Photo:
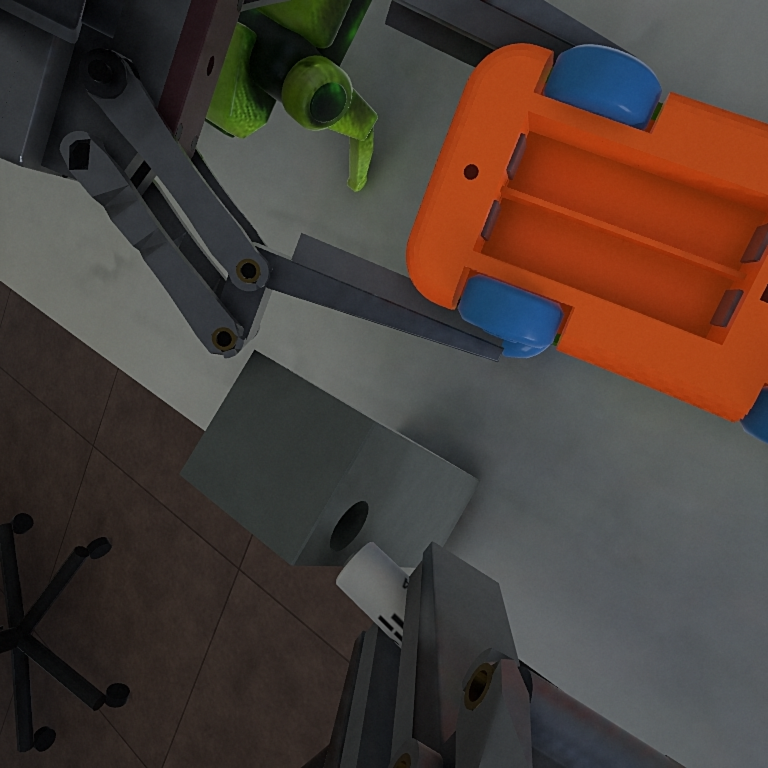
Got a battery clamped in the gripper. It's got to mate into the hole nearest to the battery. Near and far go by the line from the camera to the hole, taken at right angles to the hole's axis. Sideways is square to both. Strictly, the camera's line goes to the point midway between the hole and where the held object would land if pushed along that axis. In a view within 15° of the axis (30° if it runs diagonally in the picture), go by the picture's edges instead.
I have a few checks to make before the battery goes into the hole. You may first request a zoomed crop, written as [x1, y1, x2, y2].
[260, 470, 450, 660]
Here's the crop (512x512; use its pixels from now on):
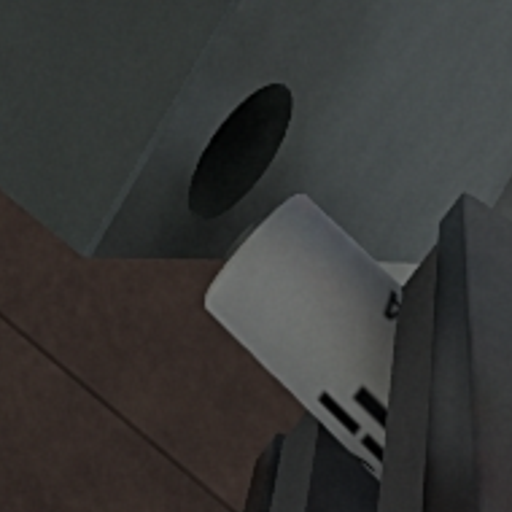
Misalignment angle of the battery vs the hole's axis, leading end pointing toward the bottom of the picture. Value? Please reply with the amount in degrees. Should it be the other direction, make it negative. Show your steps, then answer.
Leading end at [242, 237]
10 mm back along its center line: [318, 311]
If it were straight, that would be at [322, 297]
The difference has a component of 13.4 px toward the bottom of the picture
At about 11.01 px/mm, that's 13.4 / 11.01 = 1.2 mm
Its rear end leans asin(1.2 / 10) = 7° that way, so its leading end points toward the top of the picture
=> -7
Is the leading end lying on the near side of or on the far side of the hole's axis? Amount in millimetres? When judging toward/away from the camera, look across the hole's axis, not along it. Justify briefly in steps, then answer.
Leading end at [242, 237], hole at [241, 151]
Gap along the axis ≈ 3.6 mm
Pushed straight in, it lands at [215, 217]
Its miss has a component of 16.0 px to the far side
Scale that way ≈ 4.1 px/mm
Offset = 16.0 / 4.1 = 3.9 mm
=> far side, 3.9 mm
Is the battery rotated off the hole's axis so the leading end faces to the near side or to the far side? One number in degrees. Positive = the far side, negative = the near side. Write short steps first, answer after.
If it were straight, the battery would be seen about 68° from end-on
It's seen about 82° from end-on
Its rear end leans 82 - 68 = 14° to the far side, so its leading end points to the near side
=> -14
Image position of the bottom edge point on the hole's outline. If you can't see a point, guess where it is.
[194, 218]
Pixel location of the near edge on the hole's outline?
[216, 131]
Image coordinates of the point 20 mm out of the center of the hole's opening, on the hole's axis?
[406, 270]
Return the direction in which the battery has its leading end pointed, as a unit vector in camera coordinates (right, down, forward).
[-0.74, -0.61, 0.28]
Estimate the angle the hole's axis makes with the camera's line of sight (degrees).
66°
